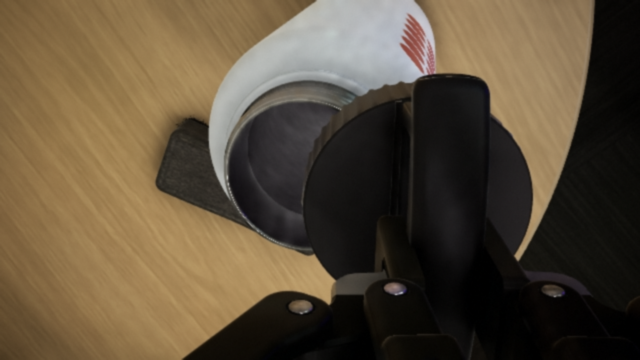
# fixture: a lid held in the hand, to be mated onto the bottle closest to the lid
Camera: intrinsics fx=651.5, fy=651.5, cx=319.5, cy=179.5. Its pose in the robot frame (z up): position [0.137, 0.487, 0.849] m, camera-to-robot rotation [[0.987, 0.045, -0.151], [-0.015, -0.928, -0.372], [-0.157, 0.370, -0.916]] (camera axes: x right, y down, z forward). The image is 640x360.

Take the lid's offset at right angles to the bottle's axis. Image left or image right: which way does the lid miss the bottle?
Image right
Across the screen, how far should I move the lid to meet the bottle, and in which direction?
34.0 mm to the left
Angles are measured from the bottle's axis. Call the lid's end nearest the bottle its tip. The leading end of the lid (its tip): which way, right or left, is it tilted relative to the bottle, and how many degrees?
Left, 9°
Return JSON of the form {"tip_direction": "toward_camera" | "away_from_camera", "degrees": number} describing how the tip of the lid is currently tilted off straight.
{"tip_direction": "away_from_camera", "degrees": 3}
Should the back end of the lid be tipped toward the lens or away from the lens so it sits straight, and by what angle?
Away from the lens, 3°
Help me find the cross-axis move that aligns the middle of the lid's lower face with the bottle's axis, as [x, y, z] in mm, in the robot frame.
[-35.7, -2.0, 0.0]
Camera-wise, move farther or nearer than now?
Farther
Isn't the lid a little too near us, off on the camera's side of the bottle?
Yes
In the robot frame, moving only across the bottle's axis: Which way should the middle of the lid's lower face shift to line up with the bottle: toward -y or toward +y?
-y
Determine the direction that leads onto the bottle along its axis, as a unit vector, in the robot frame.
[0.00, 0.00, -1.00]
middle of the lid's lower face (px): (408, 183)
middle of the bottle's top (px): (304, 178)
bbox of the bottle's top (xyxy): [222, 97, 387, 252]
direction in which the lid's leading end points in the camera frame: [0.00, -0.35, 0.93]
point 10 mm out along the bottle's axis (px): (298, 189)
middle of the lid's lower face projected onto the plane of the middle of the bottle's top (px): (409, 177)
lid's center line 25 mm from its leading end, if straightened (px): (405, 216)
